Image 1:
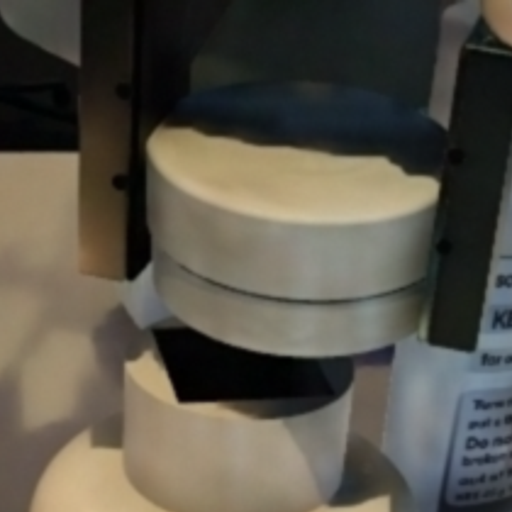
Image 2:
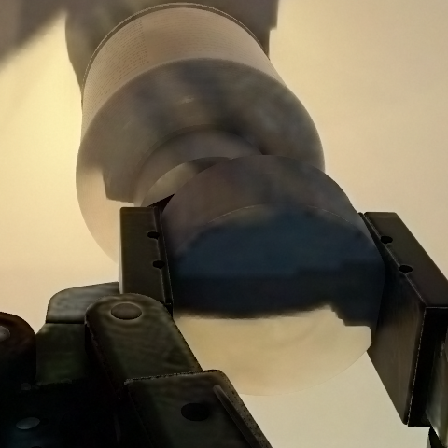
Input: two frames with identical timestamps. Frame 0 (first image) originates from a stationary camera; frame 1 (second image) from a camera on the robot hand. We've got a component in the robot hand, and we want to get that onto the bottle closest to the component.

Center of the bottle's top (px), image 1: [241, 361]
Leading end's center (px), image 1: [299, 276]
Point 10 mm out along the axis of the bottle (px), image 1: [245, 294]
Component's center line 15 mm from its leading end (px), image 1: [305, 172]
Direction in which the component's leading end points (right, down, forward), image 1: [-0.10, 0.78, 0.61]
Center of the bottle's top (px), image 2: [213, 228]
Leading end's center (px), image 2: [255, 246]
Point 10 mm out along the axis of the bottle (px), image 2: [219, 251]
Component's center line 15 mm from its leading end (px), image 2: [268, 292]
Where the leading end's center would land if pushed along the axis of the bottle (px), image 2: [245, 217]
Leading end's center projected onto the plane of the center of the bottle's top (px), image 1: [291, 361]
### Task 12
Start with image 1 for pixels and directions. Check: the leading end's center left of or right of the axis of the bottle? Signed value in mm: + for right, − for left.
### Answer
+7
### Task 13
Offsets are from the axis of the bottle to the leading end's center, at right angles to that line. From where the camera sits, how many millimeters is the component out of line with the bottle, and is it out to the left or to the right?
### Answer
7 mm, to the right
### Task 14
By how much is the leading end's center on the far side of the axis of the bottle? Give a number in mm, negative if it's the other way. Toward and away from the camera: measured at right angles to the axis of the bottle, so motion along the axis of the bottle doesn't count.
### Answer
+1
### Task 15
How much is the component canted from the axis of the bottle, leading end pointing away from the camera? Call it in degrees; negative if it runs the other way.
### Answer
+6
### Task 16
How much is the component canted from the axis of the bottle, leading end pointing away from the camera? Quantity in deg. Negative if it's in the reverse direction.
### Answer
+6
